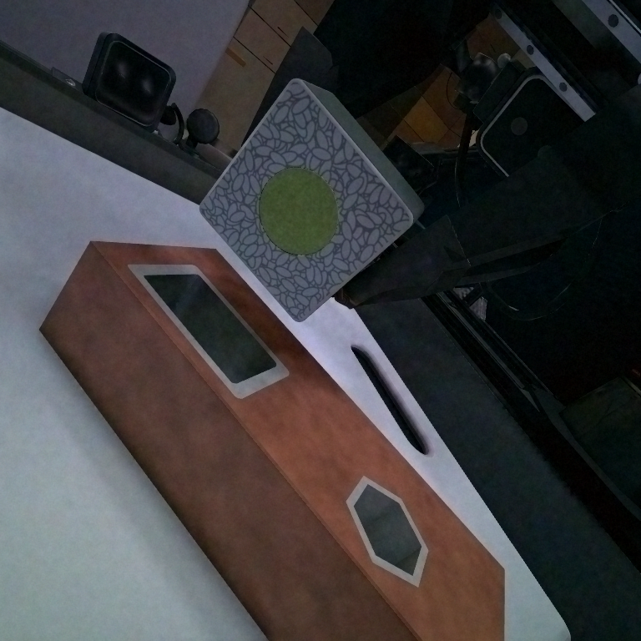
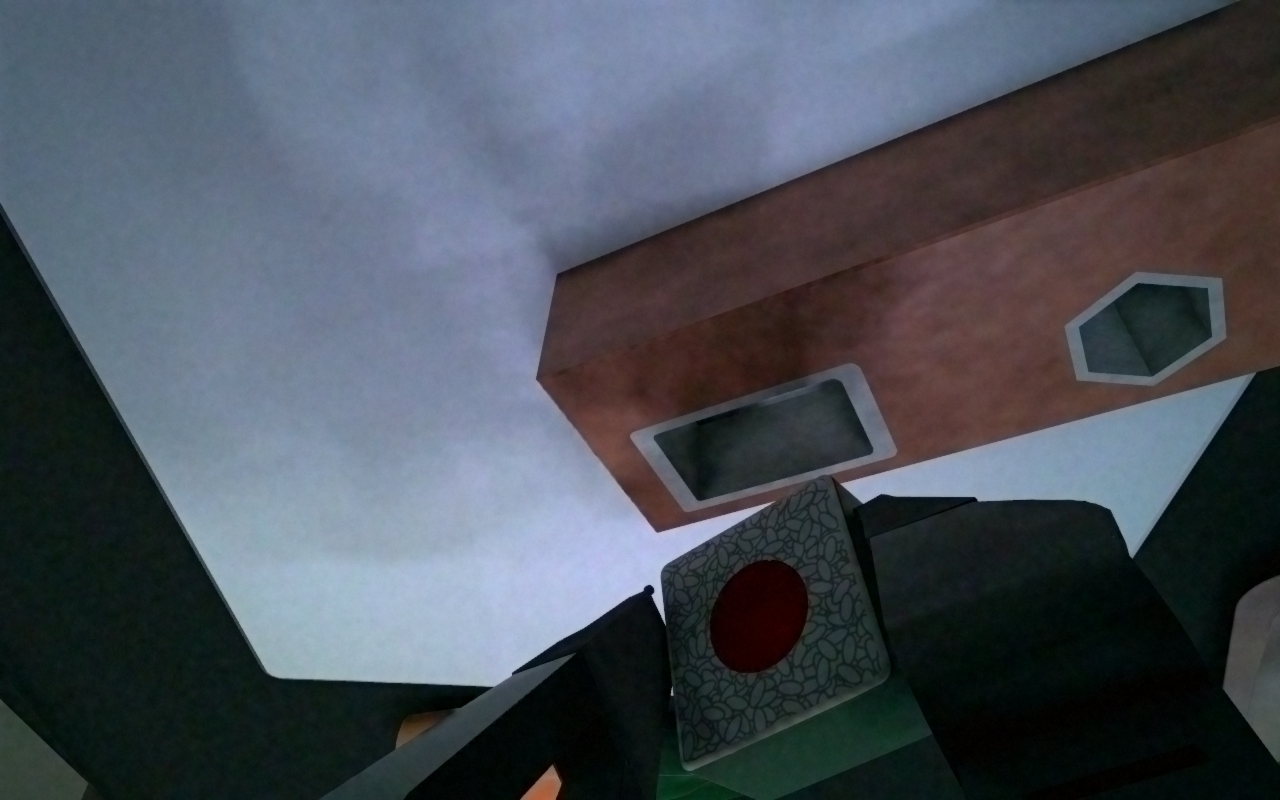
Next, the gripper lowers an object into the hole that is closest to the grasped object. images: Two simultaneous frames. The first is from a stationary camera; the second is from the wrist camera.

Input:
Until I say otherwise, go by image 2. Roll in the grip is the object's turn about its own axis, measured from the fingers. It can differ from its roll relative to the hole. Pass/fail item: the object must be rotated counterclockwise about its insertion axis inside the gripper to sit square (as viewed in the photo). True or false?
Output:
False
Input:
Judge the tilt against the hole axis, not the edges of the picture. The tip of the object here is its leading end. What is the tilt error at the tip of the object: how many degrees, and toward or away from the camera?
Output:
2° toward the camera
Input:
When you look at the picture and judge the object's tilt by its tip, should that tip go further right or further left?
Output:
The tip should go further right.
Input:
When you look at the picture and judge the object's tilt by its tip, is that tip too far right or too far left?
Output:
The tip is too far left.
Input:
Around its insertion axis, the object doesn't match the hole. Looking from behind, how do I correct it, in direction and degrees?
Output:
Clockwise by 13°
